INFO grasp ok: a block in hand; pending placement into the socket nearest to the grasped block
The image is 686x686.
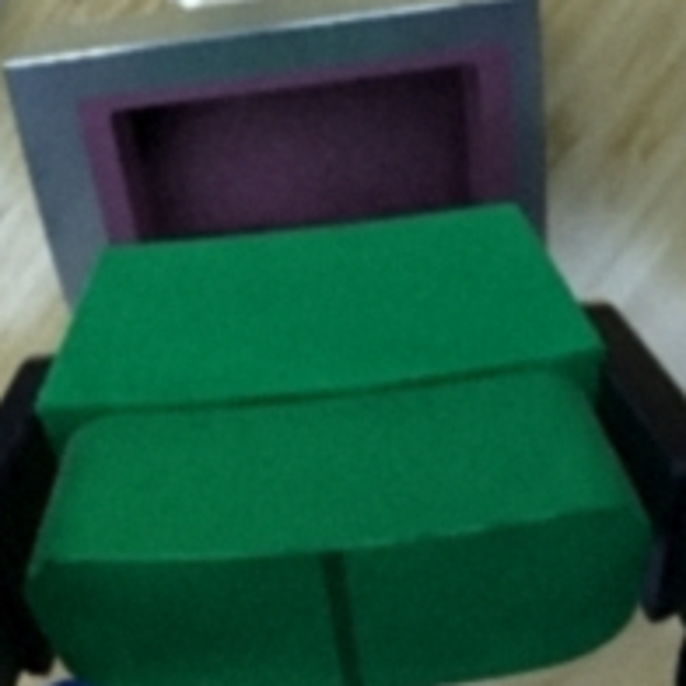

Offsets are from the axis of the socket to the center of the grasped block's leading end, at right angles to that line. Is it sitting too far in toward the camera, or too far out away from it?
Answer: Too far out away from it
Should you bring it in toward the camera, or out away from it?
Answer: In toward the camera
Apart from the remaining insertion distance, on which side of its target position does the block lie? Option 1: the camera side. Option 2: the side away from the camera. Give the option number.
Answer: 2
